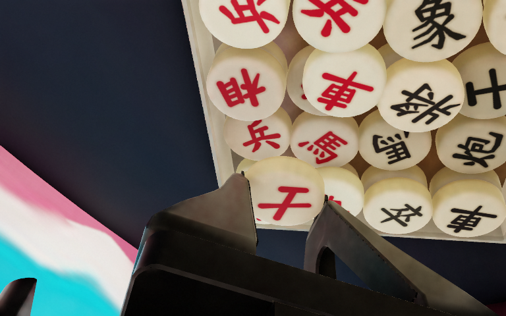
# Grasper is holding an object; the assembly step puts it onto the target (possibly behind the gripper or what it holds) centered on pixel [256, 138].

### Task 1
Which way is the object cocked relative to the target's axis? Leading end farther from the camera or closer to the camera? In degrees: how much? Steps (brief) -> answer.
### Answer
If it were straight, the object would be seen about 47° from end-on
It's seen about 48° from end-on
Its back end leans 48 - 47 = 1° farther from the camera, so its leading end points closer to the camera
Final answer: closer, 1 deg
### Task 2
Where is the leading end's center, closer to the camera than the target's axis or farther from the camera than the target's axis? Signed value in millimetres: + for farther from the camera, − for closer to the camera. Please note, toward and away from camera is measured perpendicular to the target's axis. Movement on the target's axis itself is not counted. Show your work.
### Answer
Leading end at (284, 181), target at (256, 138)
Gap along the axis ≈ 28.2 mm
Pushed straight on, it lands at (292, 126)
Its miss has a component of 17.5 px closer to the camera
Scale that way ≈ 1.99 px/mm
Offset = 17.5 / 1.99 = 8.8 mm
Final answer: -8.8
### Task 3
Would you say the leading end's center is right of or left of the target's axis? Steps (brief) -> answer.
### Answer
Leading end at (284, 181), target at (256, 138)
Gap along the axis ≈ 28.2 mm
Pushed straight on, it lands at (292, 126)
Its miss has a component of 33.5 px right
Scale that way ≈ 2.65 px/mm
Offset = 33.5 / 2.65 = 12.6 mm
Final answer: right
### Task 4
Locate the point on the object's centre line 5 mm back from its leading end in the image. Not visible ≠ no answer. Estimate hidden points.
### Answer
(282, 193)
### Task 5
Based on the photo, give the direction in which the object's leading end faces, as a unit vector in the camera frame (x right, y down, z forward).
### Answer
[0.13, -0.71, 0.69]
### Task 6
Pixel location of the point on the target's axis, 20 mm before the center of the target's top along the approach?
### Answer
(247, 175)
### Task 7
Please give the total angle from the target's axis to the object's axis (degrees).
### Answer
2 deg
